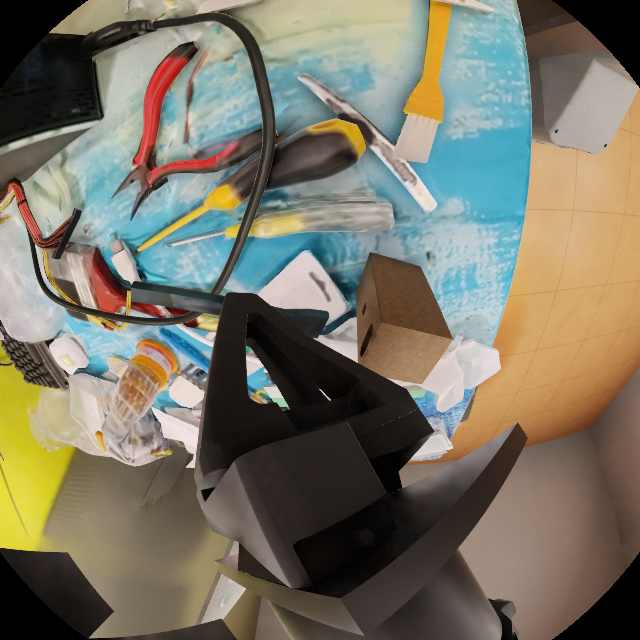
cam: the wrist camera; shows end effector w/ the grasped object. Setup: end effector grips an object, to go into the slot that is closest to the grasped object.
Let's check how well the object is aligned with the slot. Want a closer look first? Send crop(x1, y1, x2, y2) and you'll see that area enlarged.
crop(260, 250, 390, 380)
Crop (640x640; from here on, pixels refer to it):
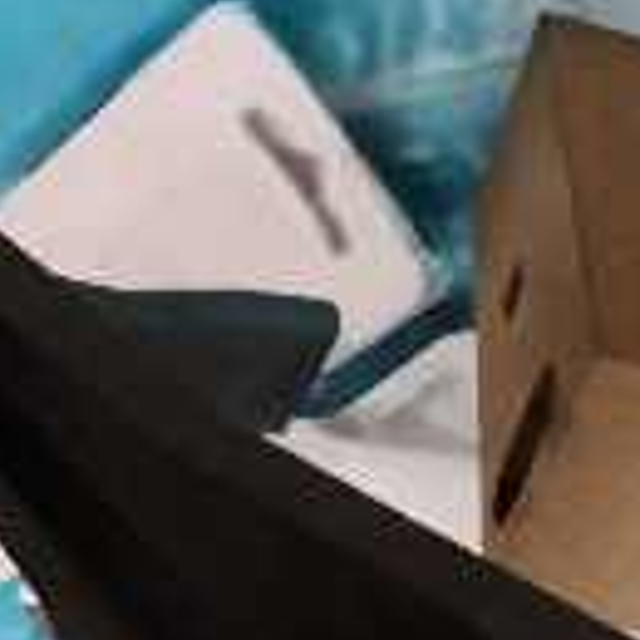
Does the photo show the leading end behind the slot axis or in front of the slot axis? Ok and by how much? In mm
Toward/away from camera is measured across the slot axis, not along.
2.4 mm in front
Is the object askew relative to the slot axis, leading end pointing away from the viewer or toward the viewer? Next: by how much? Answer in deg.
24° away
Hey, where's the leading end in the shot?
[306, 369]
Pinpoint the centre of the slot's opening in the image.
[523, 448]
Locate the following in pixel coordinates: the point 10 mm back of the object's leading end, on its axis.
[218, 355]
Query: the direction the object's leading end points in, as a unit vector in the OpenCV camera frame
[0.87, 0.15, 0.47]
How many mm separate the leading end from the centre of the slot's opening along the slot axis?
24.5 mm
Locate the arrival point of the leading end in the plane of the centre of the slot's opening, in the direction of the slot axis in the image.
[535, 420]
